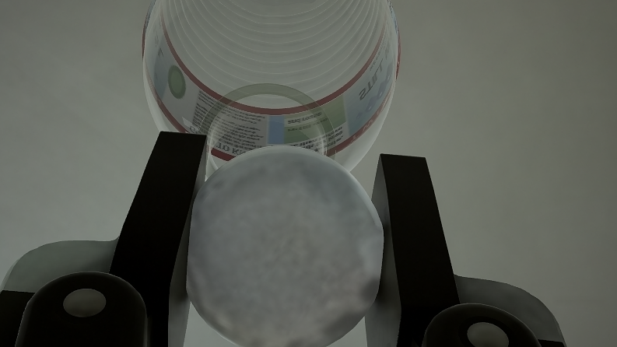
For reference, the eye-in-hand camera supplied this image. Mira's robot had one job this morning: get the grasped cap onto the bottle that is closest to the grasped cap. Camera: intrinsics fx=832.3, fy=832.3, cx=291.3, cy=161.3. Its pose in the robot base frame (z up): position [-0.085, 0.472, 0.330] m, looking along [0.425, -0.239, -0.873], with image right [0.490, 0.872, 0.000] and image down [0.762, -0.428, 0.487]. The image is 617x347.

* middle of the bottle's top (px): (265, 173)
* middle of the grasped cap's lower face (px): (281, 242)
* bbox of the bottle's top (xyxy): [205, 120, 324, 223]
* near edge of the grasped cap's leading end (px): (285, 145)
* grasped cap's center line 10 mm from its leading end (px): (283, 256)
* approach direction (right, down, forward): [0.00, -0.49, 0.87]
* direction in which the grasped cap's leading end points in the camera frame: [-0.03, -0.09, 1.00]
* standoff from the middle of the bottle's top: 36.2 mm
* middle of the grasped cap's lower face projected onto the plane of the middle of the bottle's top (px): (283, 129)
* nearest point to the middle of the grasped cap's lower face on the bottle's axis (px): (258, 293)
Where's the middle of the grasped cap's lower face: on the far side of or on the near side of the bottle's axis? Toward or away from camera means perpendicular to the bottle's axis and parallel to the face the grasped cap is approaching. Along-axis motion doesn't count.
near side
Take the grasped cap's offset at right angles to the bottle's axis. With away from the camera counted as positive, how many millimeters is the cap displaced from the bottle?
-9.5 mm
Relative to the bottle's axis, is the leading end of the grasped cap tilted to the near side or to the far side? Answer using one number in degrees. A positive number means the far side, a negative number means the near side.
24.3
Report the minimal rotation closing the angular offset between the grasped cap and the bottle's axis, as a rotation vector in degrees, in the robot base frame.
[13, 20, 0]
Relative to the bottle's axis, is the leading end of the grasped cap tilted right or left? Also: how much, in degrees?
left, 0.7°
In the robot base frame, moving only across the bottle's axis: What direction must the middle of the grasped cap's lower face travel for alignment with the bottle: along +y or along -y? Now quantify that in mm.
-y, 7.7 mm
